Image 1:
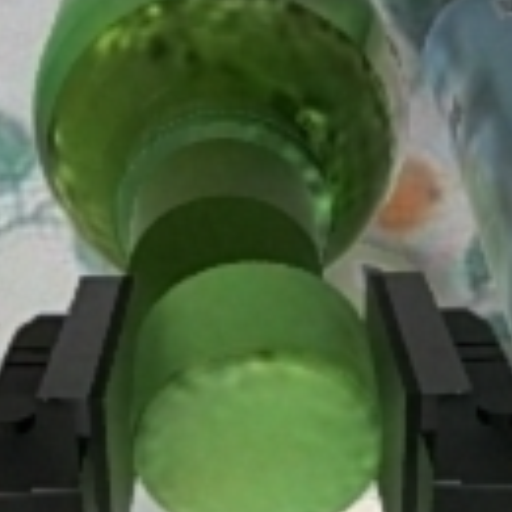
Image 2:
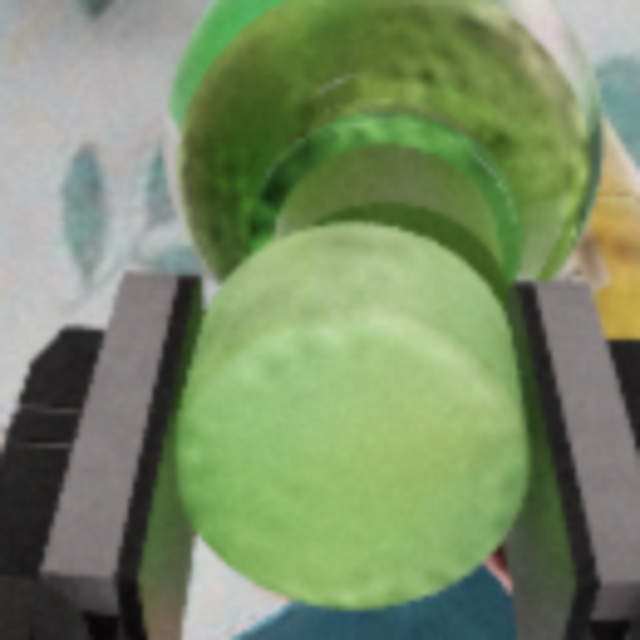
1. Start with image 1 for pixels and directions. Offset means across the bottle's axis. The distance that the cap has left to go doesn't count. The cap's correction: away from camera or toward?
Toward the camera.
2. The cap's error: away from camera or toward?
Away from the camera.
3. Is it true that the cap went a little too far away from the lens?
Yes
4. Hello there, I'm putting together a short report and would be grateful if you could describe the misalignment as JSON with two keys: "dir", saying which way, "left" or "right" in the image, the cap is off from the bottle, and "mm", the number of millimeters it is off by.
{"dir": "right", "mm": 3}
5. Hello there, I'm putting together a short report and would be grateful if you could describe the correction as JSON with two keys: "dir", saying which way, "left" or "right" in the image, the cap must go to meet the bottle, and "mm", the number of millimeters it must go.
{"dir": "left", "mm": 3}
